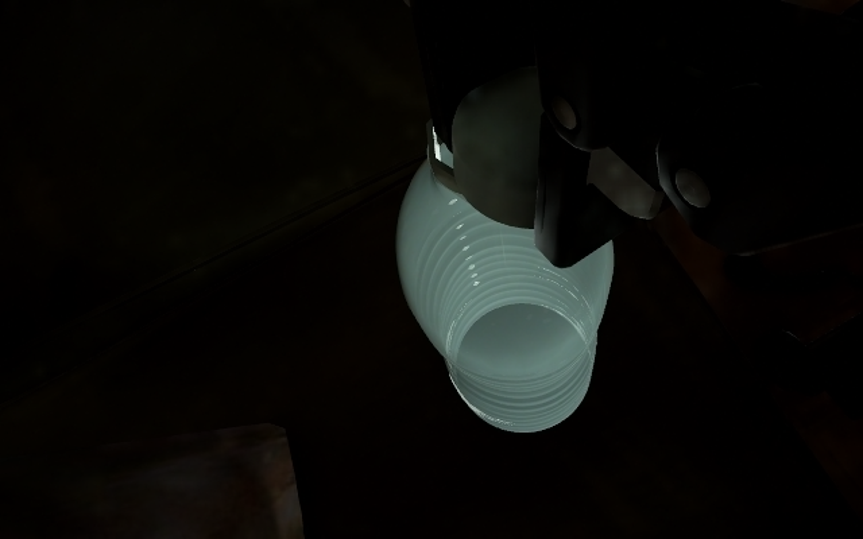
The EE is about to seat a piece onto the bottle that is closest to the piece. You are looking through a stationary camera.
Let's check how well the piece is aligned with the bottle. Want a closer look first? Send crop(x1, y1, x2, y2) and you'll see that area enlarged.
crop(330, 50, 730, 450)
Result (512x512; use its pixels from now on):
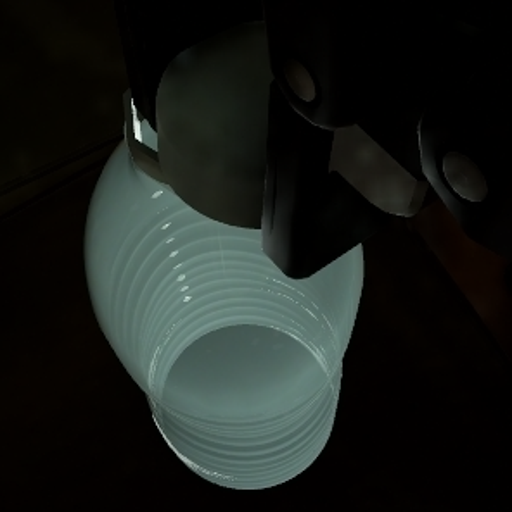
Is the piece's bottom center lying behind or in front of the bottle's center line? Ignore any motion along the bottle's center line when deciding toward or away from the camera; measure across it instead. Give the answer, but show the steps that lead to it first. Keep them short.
Bottom at [257, 147], bottle at [194, 106]
Gap along the axis ≈ 5.0 mm
Pushed straight on, it lands at [258, 165]
Its miss has a component of 68.6 px toward the viewer
Scale that way ≈ 5.3 px/mm
Offset = 68.6 / 5.3 = 12.9 mm
Final answer: In front
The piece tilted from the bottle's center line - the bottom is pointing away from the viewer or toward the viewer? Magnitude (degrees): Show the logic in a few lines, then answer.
Bottom at [257, 147]
10 mm back along its center line: [262, 101]
If it were straight, that would be at [254, 108]
The difference has a component of 6.0 px away from the viewer
At about 5.99 px/mm, that's 6.0 / 5.99 = 1.0 mm
Its rear end leans asin(1.0 / 10) = 6° that way, so its bottom points toward the viewer
Final answer: Toward, 6 deg
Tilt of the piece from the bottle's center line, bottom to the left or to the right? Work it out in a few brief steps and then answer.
Bottom at [257, 147]
10 mm back along its center line: [262, 101]
If it were straight, that would be at [254, 108]
The difference has a component of 9.1 px to the right
At about 7.39 px/mm, that's 9.1 / 7.39 = 1.2 mm
Its rear end leans asin(1.2 / 10) = 7° that way, so its bottom points to the left
Final answer: Left
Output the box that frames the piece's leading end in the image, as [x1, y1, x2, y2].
[157, 75, 359, 230]
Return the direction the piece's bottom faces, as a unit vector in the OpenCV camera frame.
[0.06, 0.51, 0.86]
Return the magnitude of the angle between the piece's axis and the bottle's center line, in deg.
9 deg
